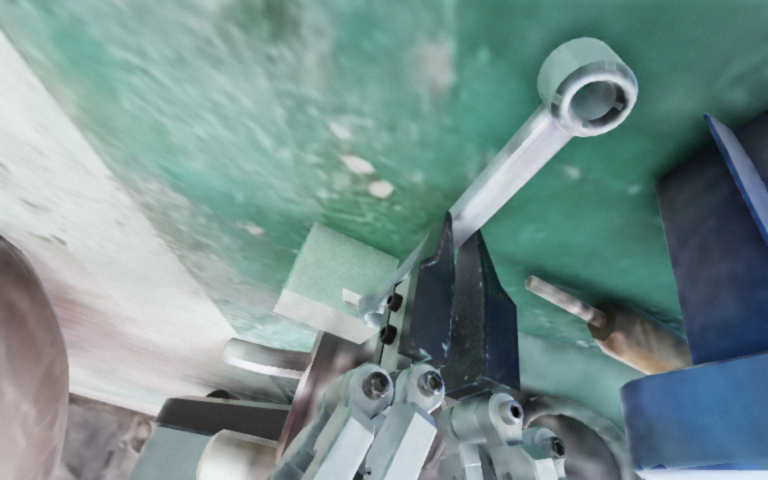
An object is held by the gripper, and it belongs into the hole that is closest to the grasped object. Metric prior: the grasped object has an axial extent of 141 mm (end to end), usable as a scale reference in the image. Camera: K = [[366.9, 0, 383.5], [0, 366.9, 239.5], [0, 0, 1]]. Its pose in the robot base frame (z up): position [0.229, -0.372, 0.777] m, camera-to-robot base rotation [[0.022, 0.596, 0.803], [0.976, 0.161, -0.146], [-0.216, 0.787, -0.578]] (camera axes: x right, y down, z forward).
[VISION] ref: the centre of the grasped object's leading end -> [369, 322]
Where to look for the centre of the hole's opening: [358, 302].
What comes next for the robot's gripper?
Swing the object's back end 4 degrees left and 10 degrees toward the bottom of the picture, pivoting on its leading end. Shift the object 0.9 mm left and 14.8 mm toward the top of the picture. Then slide it straight in.

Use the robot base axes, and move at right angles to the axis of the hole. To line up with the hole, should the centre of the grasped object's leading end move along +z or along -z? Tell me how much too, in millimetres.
14.2 mm -z

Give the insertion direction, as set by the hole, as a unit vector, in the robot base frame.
[0.90, -0.43, 0.00]

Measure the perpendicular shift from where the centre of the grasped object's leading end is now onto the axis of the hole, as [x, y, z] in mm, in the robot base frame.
[-1.9, -3.9, -14.2]

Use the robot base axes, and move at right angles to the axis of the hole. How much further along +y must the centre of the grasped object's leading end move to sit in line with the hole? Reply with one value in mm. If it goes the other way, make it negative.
-3.9
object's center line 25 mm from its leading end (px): [393, 296]
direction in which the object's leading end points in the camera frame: [-0.46, 0.60, 0.65]
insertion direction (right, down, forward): [-0.40, 0.47, 0.79]
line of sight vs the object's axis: 38 degrees
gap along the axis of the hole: 13.5 mm
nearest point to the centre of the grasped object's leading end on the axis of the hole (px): [368, 293]
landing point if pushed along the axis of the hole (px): [359, 329]
